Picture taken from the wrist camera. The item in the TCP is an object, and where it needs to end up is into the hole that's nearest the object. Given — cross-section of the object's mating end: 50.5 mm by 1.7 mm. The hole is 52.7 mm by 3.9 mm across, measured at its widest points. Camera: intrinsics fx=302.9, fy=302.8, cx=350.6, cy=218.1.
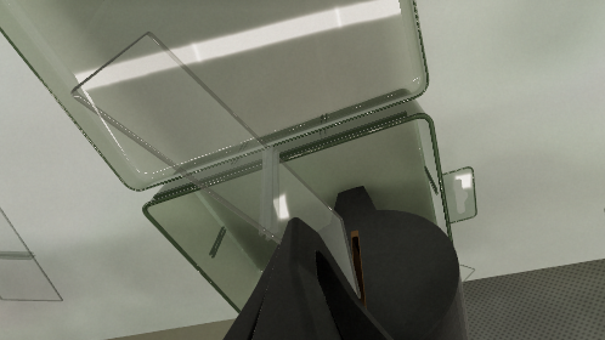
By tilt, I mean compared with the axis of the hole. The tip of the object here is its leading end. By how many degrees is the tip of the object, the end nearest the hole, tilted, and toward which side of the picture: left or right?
17° to the right
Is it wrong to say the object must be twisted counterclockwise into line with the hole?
Yes
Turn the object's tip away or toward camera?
toward
